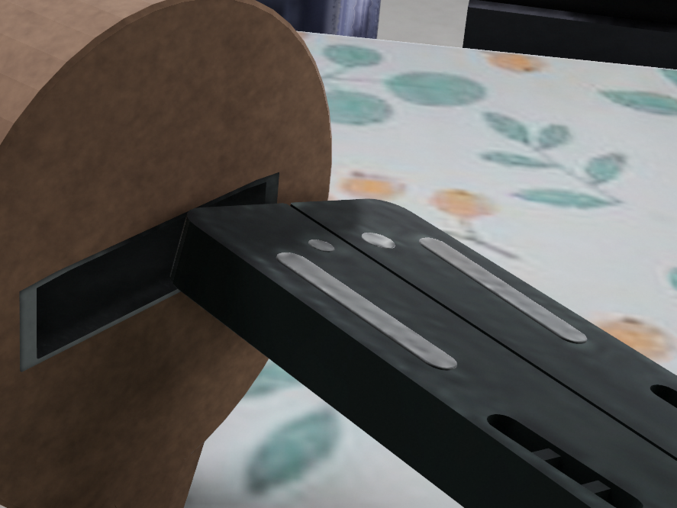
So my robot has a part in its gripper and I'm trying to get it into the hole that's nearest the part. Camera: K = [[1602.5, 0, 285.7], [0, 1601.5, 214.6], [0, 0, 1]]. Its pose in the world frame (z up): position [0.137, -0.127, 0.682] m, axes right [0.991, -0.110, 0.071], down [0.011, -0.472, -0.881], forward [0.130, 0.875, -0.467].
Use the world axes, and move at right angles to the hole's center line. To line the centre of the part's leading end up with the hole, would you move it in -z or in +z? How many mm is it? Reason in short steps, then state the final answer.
Move down in the image ≈ 16.1 mm, along [-0.43, -0.41, -0.81]
Move away from the camera ≈ -24.3 mm, along [0.58, 0.55, -0.59]
z: 16.1 × -0.81 + -24.3 × -0.59 = 1.3 mm
Answer: 1.3 mm +z

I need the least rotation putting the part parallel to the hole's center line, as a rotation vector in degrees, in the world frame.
[-1, -1, 9]

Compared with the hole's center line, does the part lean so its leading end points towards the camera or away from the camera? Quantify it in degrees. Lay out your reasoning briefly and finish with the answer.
If it were straight, the part would be seen about 57° from end-on
It's seen about 51° from end-on
Its rear end leans 57 - 51 = 6° towards the camera, so its leading end points away from the camera
Answer: 6 degrees away

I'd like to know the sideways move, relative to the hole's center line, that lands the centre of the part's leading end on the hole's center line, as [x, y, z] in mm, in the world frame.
[-21.1, -20.0, 1.5]

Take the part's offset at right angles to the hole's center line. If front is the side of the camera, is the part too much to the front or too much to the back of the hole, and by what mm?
Too much to the back, 24.3 mm.

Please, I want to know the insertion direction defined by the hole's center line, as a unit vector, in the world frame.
[-0.69, 0.73, 0.00]

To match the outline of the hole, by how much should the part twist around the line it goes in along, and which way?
Anticlockwise, 13°.

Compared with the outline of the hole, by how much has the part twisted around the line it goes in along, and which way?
Clockwise, 13°.

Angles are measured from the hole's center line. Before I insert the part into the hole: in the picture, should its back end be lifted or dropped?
Lifted
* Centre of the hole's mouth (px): (158, 264)
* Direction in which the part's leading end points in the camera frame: [-0.64, -0.43, 0.63]
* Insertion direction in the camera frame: [-0.76, -0.35, 0.55]
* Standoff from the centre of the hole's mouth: 5.7 mm
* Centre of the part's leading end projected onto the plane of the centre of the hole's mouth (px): (256, 223)
